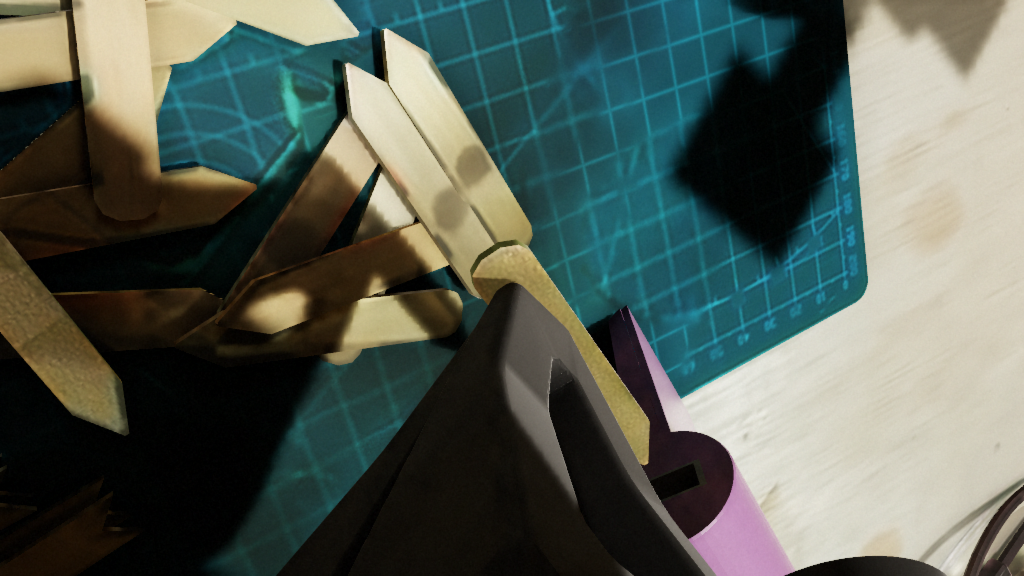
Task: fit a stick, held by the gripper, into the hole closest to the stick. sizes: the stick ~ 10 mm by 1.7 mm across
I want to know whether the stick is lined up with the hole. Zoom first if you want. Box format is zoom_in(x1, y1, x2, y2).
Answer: zoom_in(610, 370, 770, 530)
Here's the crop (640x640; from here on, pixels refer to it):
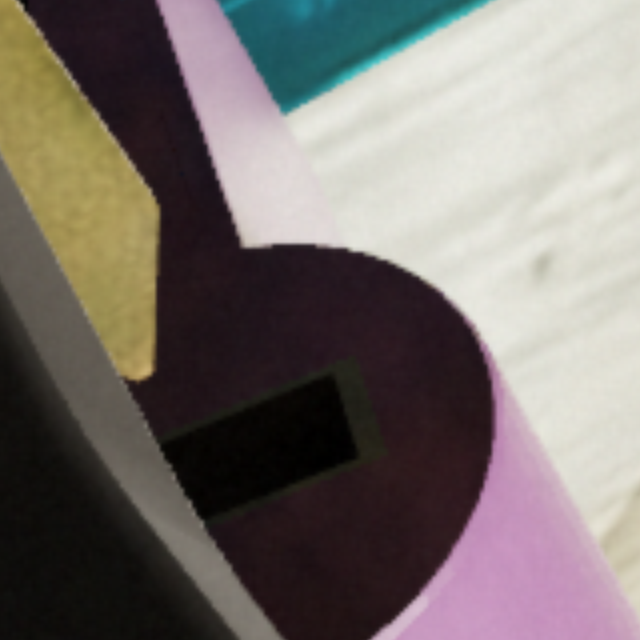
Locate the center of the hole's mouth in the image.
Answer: (211, 469)
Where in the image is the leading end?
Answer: (138, 364)
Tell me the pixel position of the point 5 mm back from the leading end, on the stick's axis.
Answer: (94, 304)
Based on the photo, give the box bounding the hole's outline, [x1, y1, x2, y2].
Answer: [70, 372, 359, 568]
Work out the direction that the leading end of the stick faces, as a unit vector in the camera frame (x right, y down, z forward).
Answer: [0.49, 0.66, 0.57]
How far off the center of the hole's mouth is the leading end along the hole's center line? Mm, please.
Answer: 10.0 mm
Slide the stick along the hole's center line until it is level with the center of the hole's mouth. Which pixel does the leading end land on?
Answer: (224, 498)
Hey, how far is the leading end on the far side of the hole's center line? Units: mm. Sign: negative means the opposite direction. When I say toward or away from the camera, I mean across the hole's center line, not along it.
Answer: -2.1
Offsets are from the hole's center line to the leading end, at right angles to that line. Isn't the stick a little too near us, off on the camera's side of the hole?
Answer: Yes
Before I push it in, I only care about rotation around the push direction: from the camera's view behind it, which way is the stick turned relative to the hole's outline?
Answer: Counterclockwise
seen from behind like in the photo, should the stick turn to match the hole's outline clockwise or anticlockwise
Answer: clockwise
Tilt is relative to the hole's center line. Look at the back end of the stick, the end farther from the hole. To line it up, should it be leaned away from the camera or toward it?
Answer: Away
